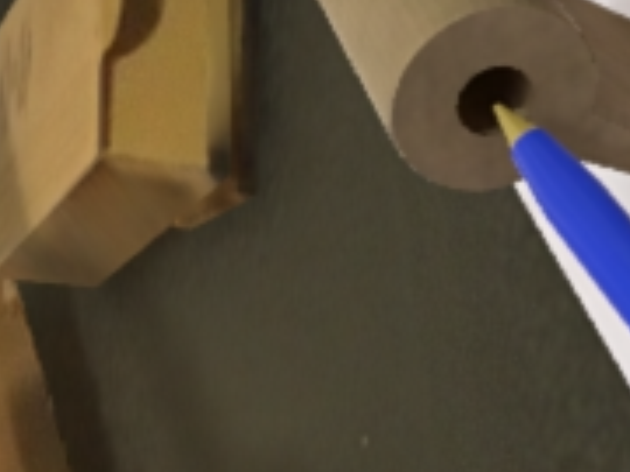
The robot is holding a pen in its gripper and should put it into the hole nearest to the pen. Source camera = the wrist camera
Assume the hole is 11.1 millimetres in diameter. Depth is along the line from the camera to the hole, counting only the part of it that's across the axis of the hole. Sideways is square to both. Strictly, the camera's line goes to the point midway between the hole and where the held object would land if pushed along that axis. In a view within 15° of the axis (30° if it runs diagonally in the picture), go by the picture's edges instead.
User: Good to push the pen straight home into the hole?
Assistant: Not yet. Tilt the pen's tail end 5.2 degrees to the left and 4.8 degrees nearer to the camera, pivoting on its leading end. Then slide it straight in.
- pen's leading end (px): (497, 106)
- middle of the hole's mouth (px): (495, 101)
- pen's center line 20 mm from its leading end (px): (564, 190)
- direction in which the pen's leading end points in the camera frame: [-0.49, -0.64, 0.59]

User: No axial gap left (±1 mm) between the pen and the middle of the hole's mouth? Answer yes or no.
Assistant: yes
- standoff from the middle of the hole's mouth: 0.8 mm
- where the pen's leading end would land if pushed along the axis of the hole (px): (495, 103)
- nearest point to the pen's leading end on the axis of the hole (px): (497, 104)
